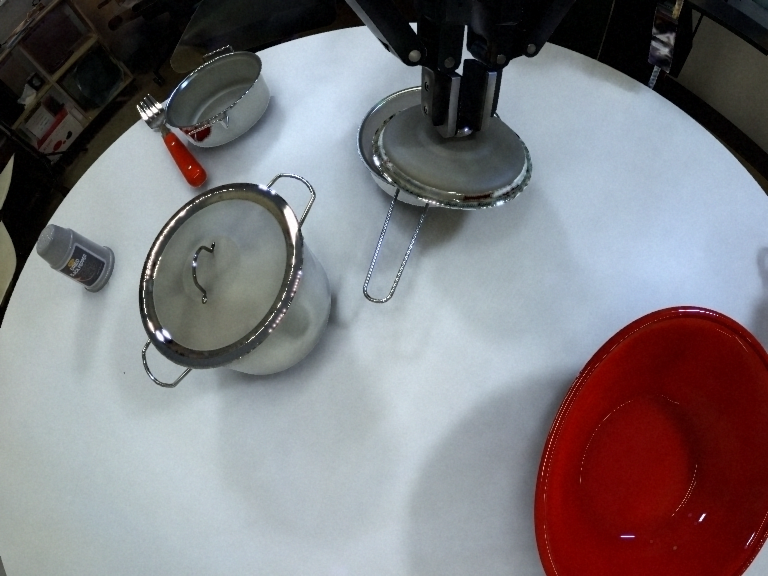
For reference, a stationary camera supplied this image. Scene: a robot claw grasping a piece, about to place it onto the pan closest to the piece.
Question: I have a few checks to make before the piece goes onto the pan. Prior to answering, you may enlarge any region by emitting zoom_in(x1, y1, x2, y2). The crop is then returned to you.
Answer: zoom_in(290, 50, 640, 400)
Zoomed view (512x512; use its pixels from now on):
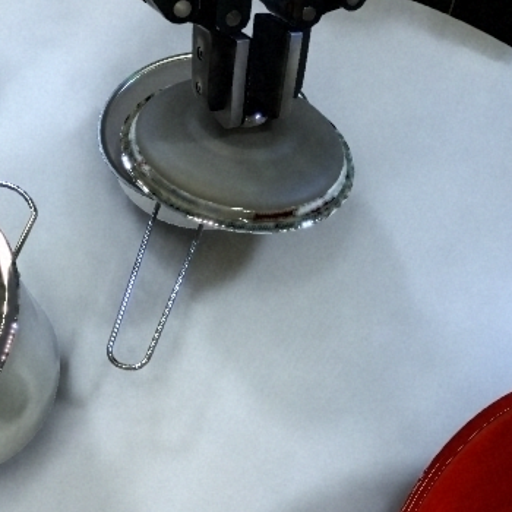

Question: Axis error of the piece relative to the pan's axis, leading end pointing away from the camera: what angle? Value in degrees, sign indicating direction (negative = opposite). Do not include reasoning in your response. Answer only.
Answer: -9.8

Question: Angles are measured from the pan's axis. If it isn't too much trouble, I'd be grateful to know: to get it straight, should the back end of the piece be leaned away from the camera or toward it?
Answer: Toward

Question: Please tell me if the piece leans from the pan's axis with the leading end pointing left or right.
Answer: left

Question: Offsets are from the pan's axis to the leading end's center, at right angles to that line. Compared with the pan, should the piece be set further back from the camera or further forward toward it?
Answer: Further back

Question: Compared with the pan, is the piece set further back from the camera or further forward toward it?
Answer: Further forward

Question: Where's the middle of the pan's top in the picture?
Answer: (205, 119)

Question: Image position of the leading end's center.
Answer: (239, 144)

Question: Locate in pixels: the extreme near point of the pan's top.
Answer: (206, 209)

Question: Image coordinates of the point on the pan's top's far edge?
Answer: (204, 50)

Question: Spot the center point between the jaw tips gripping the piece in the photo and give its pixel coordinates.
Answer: (246, 113)

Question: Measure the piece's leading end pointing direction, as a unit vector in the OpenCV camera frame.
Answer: [-0.01, 0.48, 0.88]

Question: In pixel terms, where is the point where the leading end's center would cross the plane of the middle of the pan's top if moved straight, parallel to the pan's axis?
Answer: (239, 164)

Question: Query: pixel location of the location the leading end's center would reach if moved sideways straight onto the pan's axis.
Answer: (204, 99)
